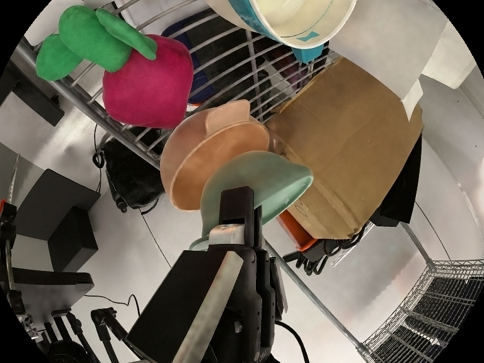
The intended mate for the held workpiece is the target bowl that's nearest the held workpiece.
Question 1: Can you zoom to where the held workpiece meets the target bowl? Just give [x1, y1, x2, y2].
[120, 80, 290, 250]
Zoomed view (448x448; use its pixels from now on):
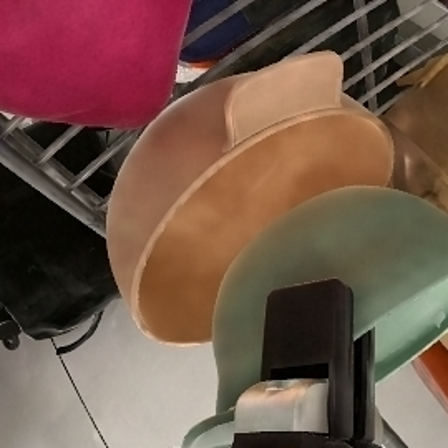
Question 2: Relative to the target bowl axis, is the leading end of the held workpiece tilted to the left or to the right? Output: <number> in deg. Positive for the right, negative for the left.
+6
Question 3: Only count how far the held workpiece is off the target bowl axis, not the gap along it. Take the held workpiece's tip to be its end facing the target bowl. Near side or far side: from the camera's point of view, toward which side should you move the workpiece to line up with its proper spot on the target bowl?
Near side
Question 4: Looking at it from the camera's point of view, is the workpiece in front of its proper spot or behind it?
behind
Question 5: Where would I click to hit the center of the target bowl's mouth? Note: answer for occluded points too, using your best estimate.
(276, 243)
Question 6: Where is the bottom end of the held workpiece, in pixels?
(305, 255)
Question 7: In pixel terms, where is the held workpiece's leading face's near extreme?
(274, 216)
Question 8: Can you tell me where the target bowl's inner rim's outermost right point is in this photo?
(390, 147)
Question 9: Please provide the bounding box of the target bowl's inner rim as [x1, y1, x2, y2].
[138, 115, 390, 341]
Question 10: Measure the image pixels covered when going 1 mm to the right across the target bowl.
2.7
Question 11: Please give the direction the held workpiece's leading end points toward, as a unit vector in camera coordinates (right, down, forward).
[-0.54, -0.76, 0.36]
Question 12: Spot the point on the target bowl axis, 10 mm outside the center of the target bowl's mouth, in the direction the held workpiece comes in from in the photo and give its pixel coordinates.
(292, 261)
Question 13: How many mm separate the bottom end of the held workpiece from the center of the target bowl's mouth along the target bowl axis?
6.7 mm
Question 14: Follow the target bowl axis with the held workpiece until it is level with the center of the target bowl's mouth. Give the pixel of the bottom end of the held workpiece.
(295, 243)
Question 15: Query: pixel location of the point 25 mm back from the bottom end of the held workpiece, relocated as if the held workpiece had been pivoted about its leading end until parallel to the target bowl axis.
(345, 301)
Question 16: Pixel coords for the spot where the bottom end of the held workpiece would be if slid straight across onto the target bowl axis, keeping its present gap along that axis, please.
(287, 255)
